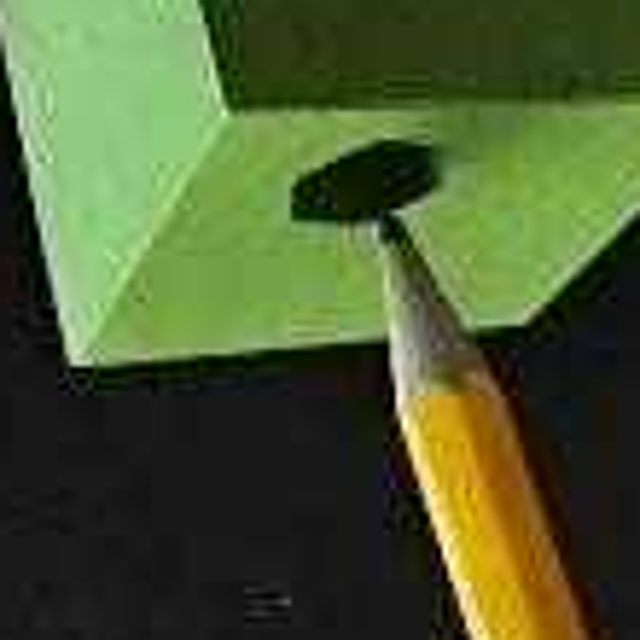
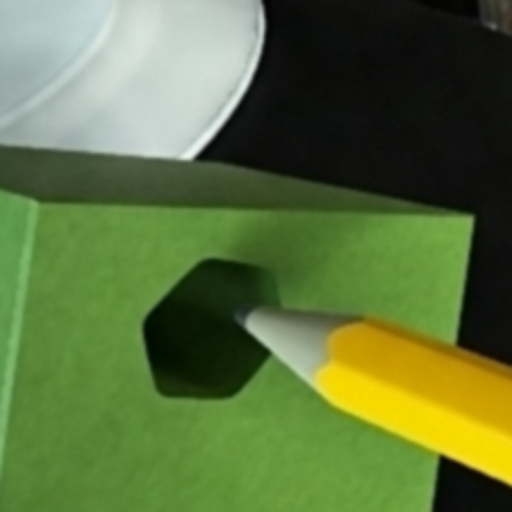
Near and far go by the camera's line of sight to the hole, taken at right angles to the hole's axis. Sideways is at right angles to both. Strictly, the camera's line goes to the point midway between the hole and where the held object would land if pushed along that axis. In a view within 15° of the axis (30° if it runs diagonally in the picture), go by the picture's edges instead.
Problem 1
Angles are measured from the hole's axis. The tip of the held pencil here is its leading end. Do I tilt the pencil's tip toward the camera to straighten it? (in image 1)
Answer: No.
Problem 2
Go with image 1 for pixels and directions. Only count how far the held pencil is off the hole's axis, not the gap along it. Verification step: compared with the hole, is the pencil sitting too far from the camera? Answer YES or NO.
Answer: NO
